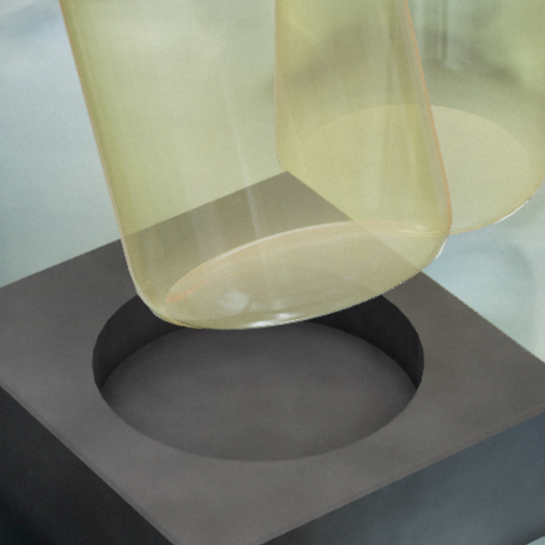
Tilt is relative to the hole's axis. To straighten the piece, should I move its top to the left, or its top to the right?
Top to the right
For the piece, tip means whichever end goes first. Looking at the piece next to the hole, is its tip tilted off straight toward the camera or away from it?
Its tip is tilted off toward the camera.
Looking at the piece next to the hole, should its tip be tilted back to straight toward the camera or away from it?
Its tip should be tilted back away from the camera.
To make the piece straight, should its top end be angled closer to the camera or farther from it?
It should be angled closer to the camera.
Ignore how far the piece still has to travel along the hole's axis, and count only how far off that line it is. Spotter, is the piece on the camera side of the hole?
No
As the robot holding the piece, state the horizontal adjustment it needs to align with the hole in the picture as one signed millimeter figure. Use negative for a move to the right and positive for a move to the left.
+8 mm
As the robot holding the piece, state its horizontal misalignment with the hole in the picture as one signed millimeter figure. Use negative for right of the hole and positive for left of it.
-8 mm
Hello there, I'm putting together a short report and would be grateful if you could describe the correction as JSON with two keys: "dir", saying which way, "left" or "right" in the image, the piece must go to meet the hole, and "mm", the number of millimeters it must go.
{"dir": "left", "mm": 8}
